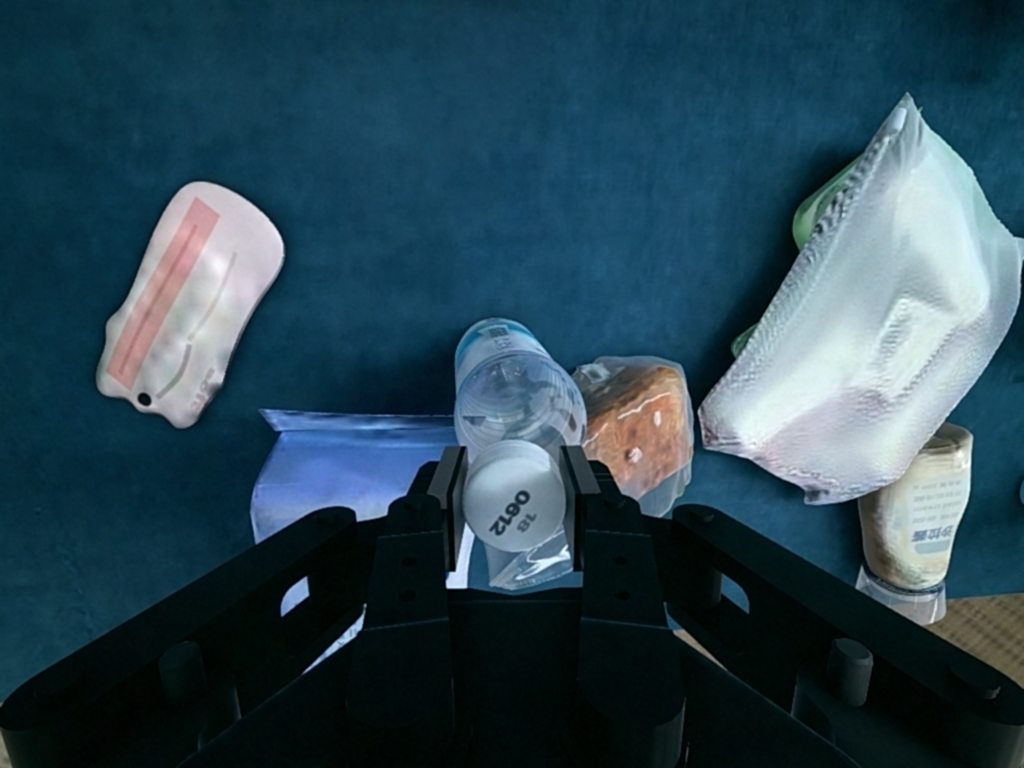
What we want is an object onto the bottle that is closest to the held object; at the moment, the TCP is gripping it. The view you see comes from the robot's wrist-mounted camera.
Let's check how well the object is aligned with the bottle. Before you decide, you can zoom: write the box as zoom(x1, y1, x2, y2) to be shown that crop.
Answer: zoom(380, 340, 640, 600)
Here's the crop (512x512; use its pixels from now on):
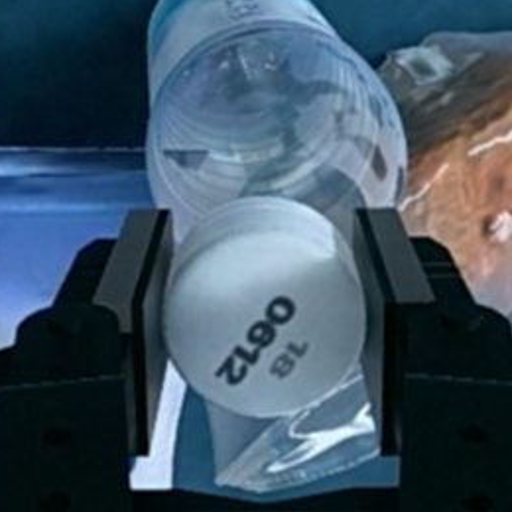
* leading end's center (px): (263, 282)
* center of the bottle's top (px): (314, 256)
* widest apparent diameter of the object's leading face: 186 px
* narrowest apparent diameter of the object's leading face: 172 px
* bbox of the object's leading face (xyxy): [169, 193, 356, 367]
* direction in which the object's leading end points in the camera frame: [0.00, -0.22, 0.98]
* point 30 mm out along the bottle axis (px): (350, 351)
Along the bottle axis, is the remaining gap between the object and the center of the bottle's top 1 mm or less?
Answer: no
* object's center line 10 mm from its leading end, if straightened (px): (271, 314)
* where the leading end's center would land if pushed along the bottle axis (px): (254, 248)
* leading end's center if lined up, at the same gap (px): (327, 289)
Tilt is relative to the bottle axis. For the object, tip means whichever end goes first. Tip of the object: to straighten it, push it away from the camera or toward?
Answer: Toward
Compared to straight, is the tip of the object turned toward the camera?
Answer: No
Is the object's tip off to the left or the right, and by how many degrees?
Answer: The right, 5°
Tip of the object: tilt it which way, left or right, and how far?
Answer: 5° to the left
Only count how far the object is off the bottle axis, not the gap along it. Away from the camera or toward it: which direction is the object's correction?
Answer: Away from the camera.
